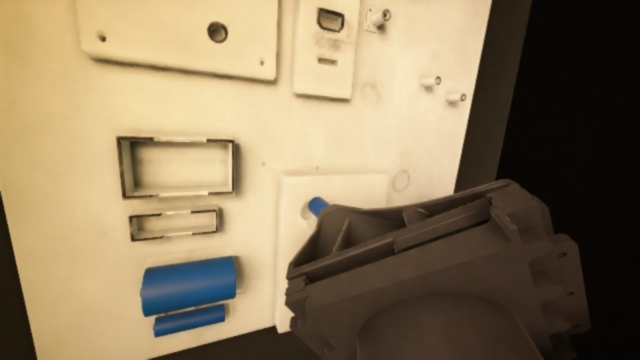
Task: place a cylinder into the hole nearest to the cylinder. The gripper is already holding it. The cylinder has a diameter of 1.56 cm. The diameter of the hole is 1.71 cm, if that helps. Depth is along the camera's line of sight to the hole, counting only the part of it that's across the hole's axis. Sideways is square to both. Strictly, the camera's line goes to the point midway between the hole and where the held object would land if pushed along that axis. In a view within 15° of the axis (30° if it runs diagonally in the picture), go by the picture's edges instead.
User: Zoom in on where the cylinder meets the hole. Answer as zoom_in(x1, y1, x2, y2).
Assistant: zoom_in(270, 160, 370, 260)
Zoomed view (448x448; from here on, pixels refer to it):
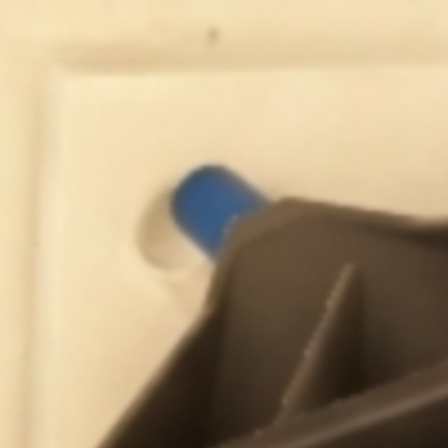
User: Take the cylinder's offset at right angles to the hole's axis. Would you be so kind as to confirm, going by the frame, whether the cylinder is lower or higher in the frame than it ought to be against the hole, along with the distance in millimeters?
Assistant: Higher, 8 mm
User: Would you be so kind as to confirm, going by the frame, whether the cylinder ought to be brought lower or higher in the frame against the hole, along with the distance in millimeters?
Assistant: Lower, 8 mm
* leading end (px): (208,202)
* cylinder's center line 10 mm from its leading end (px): (229,219)
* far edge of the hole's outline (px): (208,254)
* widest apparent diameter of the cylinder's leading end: 82 px
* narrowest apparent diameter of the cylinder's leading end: 70 px
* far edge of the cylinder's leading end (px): (234,225)
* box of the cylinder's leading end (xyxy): [170, 163, 245, 240]
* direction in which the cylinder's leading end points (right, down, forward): [-0.39, -0.23, 0.89]
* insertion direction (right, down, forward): [-0.41, -0.24, 0.88]
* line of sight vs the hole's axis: 31°
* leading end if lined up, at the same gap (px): (182,232)
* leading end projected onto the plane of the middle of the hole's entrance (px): (205,199)
